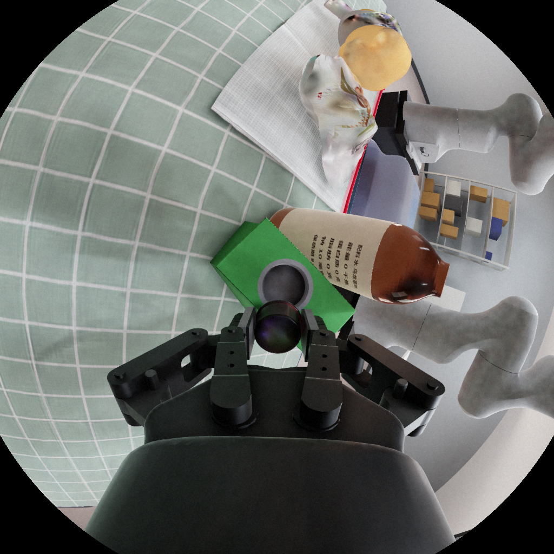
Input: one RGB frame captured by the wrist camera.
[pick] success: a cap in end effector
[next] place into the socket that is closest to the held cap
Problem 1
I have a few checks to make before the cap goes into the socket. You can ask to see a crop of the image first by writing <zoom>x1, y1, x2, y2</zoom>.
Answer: <zoom>200, 250, 390, 440</zoom>
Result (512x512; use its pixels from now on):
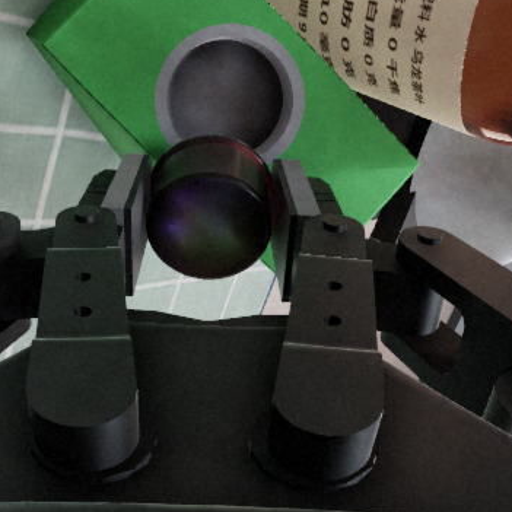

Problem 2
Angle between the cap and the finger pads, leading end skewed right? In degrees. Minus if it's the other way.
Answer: 1

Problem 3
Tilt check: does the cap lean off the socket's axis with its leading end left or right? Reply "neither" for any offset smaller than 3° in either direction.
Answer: Right

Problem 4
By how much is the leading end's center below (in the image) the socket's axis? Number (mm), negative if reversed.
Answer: 24.4

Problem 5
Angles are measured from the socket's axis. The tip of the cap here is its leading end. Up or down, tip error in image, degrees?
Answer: Up 18°

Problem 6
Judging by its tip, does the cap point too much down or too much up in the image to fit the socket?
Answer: up

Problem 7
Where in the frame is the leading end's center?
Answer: (211, 191)

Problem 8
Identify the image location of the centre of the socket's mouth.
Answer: (231, 99)

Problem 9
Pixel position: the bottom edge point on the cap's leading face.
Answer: (211, 243)

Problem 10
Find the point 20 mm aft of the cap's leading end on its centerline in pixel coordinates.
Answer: (208, 230)

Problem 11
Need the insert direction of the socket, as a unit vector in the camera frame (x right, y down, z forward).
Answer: [-0.10, 0.02, 0.99]

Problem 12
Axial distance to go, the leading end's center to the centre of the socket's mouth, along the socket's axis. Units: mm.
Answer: Hard to tell from nearly end-on: probably 0 to 15 mm. A look from the side would settle it.

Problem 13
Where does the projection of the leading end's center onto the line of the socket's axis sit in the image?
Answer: (234, 100)

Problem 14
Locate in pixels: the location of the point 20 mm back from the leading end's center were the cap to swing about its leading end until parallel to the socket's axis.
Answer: (220, 205)

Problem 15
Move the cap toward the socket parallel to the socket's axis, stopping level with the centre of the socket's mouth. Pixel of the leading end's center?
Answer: (208, 186)

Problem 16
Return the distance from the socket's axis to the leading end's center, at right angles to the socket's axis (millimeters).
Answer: 25.2 mm
